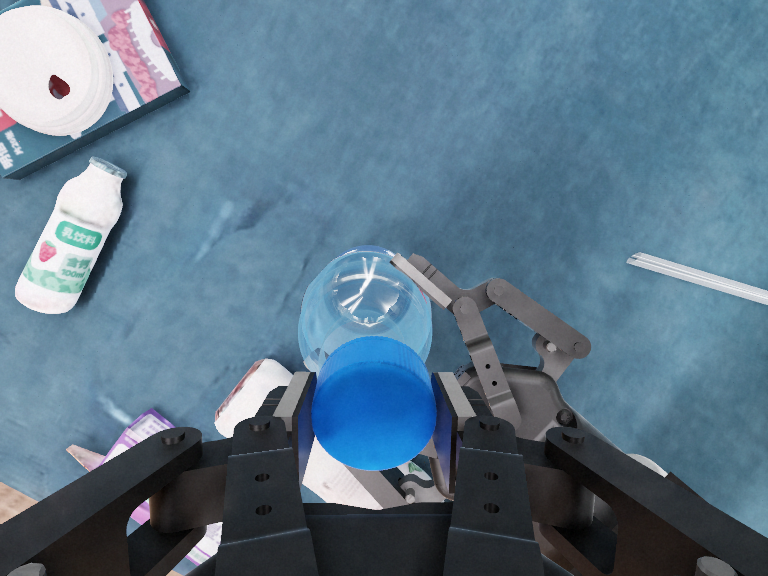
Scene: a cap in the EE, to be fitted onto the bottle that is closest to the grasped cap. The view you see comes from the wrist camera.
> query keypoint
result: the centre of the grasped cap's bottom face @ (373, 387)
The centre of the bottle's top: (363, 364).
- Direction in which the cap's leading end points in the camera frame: [-0.02, -0.29, 0.96]
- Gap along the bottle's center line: 6.7 mm
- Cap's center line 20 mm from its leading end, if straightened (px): (374, 411)
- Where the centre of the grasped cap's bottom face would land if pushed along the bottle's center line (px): (373, 380)
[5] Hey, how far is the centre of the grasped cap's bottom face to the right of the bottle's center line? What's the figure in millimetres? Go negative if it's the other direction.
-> 3.9
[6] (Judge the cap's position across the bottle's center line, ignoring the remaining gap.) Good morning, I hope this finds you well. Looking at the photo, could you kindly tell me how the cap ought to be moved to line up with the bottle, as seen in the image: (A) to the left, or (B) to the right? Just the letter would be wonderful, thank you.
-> A
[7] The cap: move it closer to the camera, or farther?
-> Closer
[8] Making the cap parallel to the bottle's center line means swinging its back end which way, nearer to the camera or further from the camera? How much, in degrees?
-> Nearer, 7.9°
